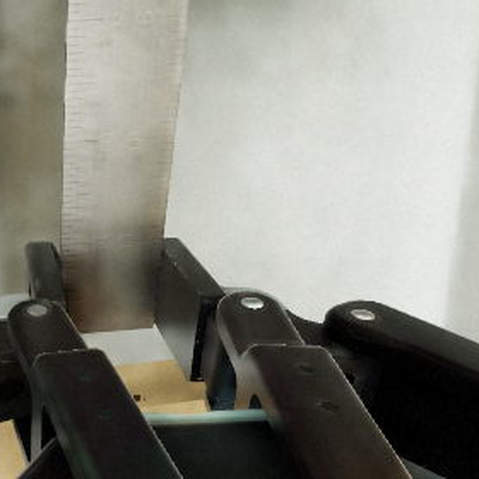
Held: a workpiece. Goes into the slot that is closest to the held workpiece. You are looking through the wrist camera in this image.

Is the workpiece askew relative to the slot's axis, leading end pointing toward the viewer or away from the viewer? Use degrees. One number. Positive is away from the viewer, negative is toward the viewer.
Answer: 5
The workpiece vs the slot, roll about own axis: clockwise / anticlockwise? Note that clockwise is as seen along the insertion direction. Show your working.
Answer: Across its leading end, its midline runs from x=57, y=334 to x=152, y=327
Matched to the slot, that would run from x=59, y=337 to x=150, y=324
So it's rolled about 6° clockwise
Answer: Clockwise
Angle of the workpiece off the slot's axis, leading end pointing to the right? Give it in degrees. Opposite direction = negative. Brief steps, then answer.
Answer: Leading end at x=105, y=331
50 mm back along its center line: x=118, y=145
If it were straight, that would be at x=121, y=142
The difference has a component of 2.1 px to the left
At about 4.4 px/mm, that's 2.1 / 4.4 = 0.5 mm
Its back end leans asin(0.5 / 50) = 1° that way, so its leading end points to the right
Answer: 1
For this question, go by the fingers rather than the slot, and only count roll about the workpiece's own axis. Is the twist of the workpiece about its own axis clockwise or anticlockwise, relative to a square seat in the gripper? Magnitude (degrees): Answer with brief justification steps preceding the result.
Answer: Across its leading end, its midline runs from x=57, y=334 to x=152, y=327
Square in the fingers, that would run from x=57, y=332 to x=154, y=329
So it's rolled about 5° anticlockwise
Answer: 5° anticlockwise
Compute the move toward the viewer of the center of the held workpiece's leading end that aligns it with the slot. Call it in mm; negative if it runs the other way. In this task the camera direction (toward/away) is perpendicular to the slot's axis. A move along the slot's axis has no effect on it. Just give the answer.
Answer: -10.8
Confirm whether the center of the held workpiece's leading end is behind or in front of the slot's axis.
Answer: In front
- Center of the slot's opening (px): x=100, y=402
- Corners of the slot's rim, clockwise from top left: x=53, y=405, x=141, y=394, x=146, y=400, x=57, y=411
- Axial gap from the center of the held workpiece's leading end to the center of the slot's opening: 29.7 mm
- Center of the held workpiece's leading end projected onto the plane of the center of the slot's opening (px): x=97, y=423
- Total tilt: 5°
